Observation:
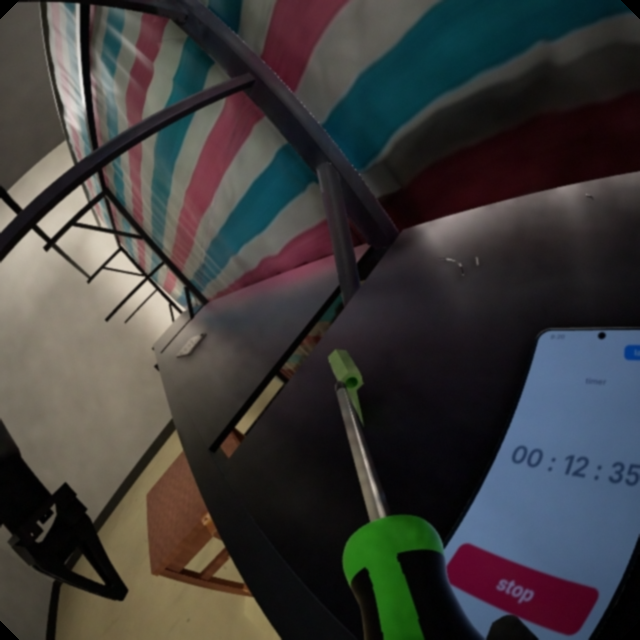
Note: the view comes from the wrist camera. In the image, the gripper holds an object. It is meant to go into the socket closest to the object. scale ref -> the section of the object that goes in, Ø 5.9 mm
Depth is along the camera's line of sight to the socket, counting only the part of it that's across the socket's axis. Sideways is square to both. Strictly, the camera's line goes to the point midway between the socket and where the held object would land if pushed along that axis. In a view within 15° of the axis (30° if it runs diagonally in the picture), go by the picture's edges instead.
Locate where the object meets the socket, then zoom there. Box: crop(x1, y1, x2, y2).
crop(290, 330, 390, 430)
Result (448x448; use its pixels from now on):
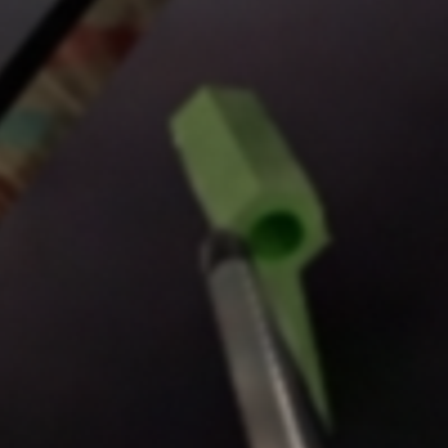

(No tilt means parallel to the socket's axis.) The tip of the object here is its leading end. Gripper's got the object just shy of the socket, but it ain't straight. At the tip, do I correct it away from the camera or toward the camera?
Toward

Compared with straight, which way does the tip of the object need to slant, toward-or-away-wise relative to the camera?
Toward the camera

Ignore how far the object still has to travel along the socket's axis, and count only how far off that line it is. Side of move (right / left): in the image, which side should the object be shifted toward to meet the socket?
Right

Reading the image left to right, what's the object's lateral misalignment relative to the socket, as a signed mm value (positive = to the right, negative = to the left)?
-6 mm

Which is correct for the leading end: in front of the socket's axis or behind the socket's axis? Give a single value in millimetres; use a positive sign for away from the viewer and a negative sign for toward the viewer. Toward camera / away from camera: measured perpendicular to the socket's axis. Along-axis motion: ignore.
-6

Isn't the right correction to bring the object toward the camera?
No

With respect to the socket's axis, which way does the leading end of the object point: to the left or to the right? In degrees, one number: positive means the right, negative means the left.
3

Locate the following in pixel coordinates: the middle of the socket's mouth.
(275, 236)

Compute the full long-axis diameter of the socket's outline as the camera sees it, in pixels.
59

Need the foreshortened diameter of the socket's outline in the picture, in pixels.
46

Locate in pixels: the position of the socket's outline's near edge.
(265, 214)

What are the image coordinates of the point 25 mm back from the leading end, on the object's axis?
(244, 316)

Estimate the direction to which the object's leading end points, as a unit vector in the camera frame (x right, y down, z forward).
[-0.05, -0.17, 0.98]

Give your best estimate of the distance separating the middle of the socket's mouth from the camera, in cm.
17.2 cm

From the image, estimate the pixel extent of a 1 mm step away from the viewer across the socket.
6.4

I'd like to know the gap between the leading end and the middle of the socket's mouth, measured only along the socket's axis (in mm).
2

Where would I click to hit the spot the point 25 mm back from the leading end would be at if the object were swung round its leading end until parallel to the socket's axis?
(275, 349)

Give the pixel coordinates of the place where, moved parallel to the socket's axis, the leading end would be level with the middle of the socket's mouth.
(216, 224)

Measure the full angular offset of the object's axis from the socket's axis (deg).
13
